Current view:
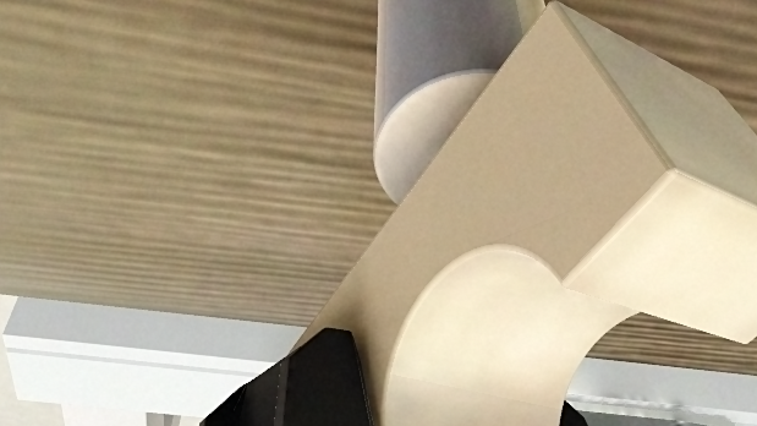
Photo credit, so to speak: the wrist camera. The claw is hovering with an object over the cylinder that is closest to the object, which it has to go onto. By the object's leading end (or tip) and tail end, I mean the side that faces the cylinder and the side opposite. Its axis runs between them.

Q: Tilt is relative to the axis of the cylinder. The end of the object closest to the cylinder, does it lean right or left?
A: It leans left.

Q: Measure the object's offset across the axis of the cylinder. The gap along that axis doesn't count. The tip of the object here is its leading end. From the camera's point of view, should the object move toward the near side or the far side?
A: Toward the near side.

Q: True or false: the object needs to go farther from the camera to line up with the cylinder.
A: False

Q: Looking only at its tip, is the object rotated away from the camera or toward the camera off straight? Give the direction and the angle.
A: Toward the camera, 3°

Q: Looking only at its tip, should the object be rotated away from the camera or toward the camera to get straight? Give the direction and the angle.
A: Away from the camera, 3°

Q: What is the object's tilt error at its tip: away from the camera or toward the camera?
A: The tip is off by 3° toward the camera.
